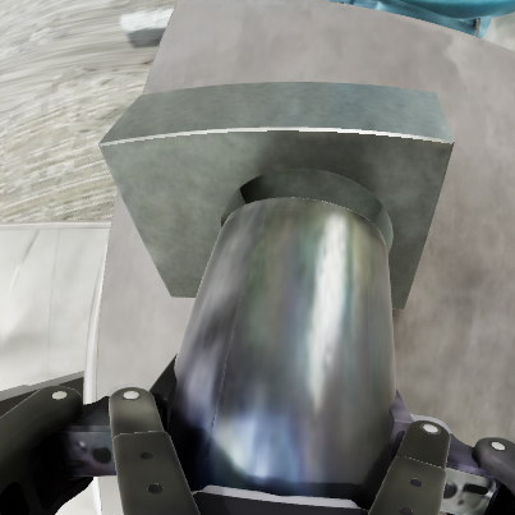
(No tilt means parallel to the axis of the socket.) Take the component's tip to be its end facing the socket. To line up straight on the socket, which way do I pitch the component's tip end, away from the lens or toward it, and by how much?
Away from the lens, 18.6°

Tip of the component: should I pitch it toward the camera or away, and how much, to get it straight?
Away, 18.6°

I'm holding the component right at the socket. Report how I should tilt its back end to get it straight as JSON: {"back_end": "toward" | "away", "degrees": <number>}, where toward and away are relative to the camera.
{"back_end": "toward", "degrees": 18.6}

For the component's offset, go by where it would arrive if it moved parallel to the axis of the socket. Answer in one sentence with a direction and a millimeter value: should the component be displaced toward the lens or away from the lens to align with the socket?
It should be displaced 16.3 mm away from the lens.

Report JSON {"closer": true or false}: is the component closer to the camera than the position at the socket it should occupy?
{"closer": true}

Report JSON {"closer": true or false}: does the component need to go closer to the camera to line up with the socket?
{"closer": false}
